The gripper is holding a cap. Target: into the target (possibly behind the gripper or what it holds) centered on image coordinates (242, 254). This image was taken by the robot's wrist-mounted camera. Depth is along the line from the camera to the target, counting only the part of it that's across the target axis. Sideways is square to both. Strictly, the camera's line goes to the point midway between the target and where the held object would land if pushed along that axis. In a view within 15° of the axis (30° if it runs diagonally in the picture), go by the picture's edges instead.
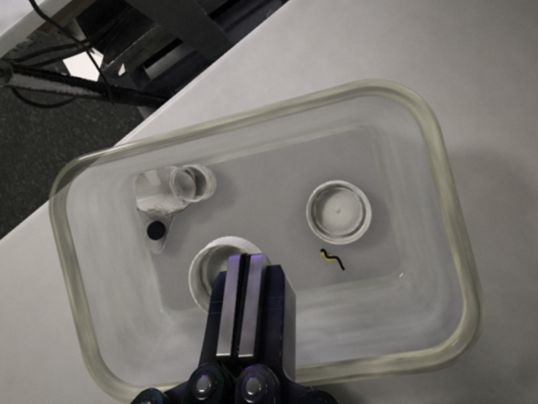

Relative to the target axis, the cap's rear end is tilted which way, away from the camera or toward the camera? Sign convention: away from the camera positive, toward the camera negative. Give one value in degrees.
+3
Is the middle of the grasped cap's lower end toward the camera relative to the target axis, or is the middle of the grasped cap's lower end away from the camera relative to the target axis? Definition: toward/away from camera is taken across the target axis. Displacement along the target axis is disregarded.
Away
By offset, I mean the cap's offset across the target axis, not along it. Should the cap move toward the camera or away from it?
toward
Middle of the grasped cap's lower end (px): (233, 273)
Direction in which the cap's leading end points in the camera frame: [0.23, -0.07, 0.97]
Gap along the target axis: 3 mm
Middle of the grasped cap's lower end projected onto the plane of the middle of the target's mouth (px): (234, 270)
